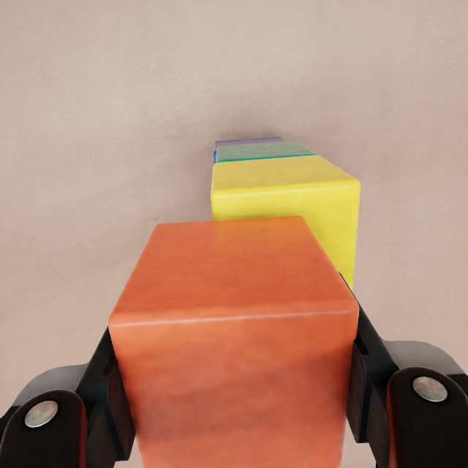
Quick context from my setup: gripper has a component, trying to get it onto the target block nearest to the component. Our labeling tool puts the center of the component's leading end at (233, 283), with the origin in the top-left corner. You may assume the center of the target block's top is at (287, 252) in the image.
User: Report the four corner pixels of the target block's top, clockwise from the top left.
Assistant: (210, 192), (362, 181), (352, 304), (222, 314)
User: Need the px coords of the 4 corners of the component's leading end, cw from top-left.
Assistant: (154, 222), (304, 213), (300, 335), (173, 342)
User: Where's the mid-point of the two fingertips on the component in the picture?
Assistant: (234, 301)
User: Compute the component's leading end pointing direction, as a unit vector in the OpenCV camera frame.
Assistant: [-0.03, -0.40, 0.92]
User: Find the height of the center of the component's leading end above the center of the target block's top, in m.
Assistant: 0.0018 m
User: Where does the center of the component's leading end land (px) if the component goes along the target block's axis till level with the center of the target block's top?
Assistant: (233, 280)
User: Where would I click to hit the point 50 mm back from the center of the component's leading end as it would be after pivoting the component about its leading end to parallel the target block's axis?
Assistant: (241, 399)
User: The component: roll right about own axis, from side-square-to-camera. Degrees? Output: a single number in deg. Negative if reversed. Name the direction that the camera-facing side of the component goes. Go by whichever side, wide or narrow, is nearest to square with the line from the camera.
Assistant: -1
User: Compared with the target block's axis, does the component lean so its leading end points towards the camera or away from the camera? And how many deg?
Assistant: 0°
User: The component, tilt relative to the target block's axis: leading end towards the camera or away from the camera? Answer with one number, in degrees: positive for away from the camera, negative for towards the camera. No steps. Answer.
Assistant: 0
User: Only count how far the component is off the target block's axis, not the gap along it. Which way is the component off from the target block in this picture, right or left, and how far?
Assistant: Left, 21.1 mm
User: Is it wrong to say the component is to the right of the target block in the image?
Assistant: Yes
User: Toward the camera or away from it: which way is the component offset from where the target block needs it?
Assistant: Away
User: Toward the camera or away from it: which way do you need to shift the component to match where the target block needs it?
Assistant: Toward
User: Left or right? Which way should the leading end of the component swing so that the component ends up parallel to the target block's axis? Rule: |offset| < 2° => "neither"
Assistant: neither
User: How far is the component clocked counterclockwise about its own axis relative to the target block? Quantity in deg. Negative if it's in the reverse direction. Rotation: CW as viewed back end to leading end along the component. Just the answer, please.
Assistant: -1
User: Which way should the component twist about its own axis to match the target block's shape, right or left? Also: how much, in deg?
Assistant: left, 1°
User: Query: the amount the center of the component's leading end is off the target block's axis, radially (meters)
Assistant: 0.0221 m
